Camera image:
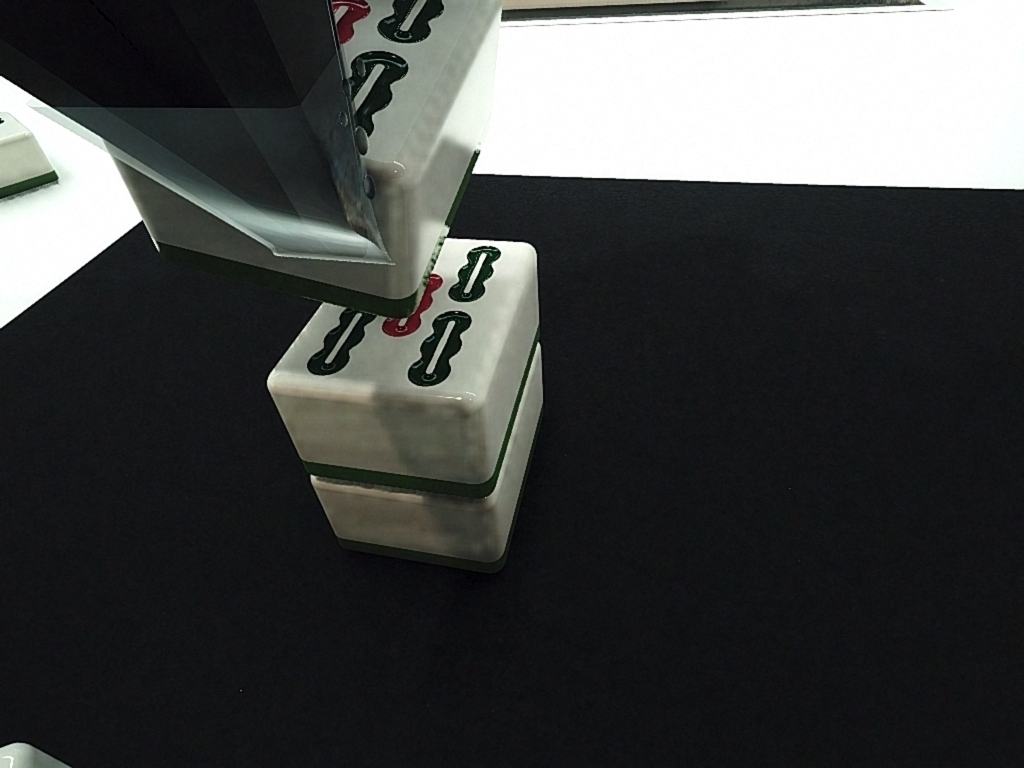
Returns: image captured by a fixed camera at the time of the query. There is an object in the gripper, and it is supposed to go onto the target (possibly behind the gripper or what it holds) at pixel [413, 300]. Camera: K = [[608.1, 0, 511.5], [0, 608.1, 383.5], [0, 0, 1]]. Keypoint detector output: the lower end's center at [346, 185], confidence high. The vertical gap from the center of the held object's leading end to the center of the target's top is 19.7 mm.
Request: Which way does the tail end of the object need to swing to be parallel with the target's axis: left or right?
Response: Left

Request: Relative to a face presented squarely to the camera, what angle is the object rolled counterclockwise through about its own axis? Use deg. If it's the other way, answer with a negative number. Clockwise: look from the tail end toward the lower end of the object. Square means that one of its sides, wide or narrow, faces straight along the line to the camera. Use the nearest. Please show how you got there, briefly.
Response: Across its lower end, its midline runs from [235, 158] to [458, 212]
Square to the camera, that would run from [223, 192] to [460, 179]
So it's rolled about 25° clockwise
So: -25

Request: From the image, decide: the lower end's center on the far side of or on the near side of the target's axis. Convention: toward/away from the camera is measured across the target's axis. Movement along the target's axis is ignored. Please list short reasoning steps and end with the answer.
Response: Lower end at [346, 185], target at [413, 300]
Gap along the axis ≈ 19.7 mm
Pushed straight on, it lands at [376, 298]
Its miss has a component of 9.8 px to the far side
Scale that way ≈ 3.39 px/mm
Offset = 9.8 / 3.39 = 2.9 mm
So: Far side

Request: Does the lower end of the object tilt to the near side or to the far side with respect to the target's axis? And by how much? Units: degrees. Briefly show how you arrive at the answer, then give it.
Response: If it were straight, the object would be seen about 67° from end-on
It's seen about 51° from end-on
Its tail end leans 67 - 51 = 16° to the near side, so its lower end points to the far side
So: Far side, 16°

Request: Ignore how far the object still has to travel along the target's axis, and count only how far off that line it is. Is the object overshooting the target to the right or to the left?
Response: left

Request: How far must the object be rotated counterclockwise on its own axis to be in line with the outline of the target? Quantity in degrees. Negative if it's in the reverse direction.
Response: -2

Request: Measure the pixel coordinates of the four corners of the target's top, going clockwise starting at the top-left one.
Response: [374, 229], [538, 240], [472, 405], [255, 377]

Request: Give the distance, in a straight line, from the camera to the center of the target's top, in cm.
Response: 10.2 cm

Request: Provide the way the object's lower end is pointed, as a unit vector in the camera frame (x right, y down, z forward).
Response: [-0.12, 0.54, 0.83]

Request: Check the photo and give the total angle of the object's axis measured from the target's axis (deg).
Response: 17°
